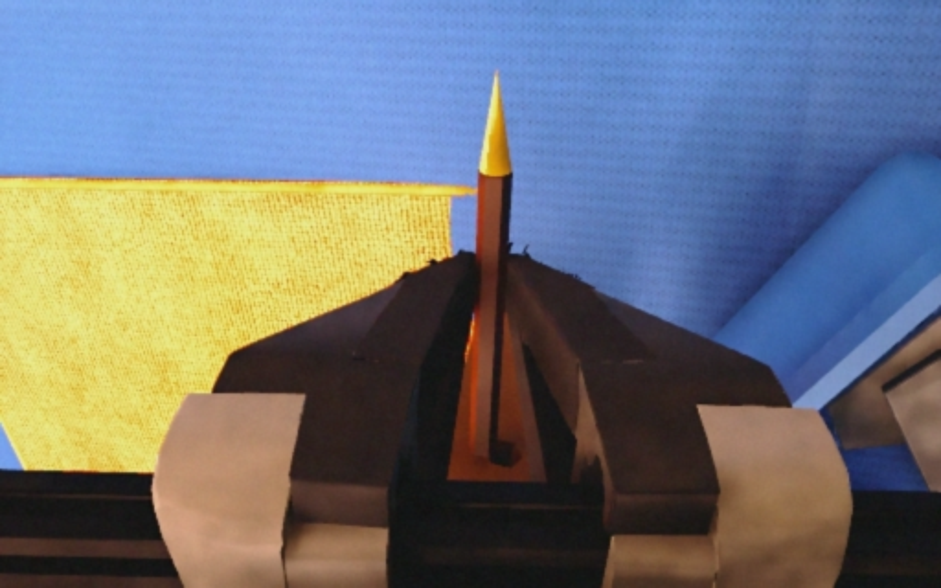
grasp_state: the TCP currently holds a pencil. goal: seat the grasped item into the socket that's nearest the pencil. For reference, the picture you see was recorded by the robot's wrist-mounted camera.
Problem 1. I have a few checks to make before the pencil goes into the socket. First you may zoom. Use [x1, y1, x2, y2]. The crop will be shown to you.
[420, 340, 610, 530]
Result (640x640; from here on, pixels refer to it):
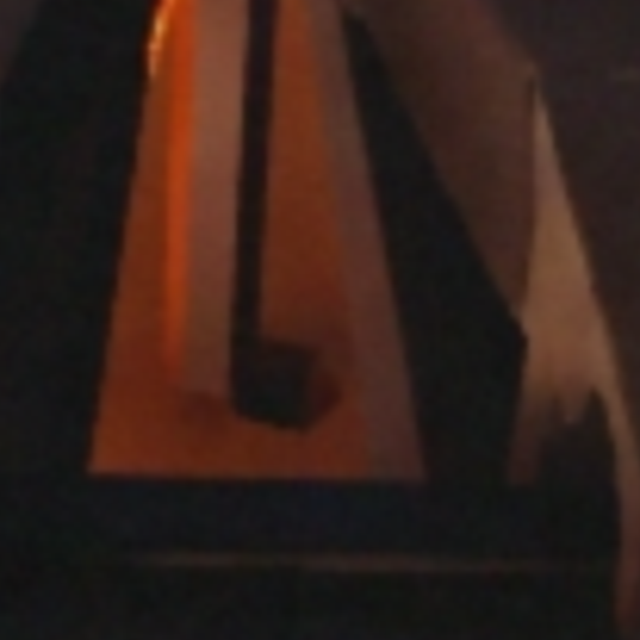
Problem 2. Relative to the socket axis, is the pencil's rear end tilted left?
yes
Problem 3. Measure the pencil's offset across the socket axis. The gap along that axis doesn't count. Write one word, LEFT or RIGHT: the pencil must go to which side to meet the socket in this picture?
RIGHT
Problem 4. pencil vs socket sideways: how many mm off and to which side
5 mm, left
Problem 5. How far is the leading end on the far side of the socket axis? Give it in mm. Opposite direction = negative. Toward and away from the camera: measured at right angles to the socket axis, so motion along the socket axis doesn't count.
-3
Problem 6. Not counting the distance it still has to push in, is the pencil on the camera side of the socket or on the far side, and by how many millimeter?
On the camera side, 3 mm.
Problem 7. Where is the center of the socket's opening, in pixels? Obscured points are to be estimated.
(278, 382)
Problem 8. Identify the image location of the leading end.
(209, 368)
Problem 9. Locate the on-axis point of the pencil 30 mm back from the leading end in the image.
(226, 50)
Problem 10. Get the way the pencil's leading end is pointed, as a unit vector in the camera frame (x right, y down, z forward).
[-0.03, 0.84, 0.54]
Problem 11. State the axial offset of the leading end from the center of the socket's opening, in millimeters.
2 mm
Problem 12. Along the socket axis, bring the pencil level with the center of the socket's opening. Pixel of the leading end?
(204, 387)
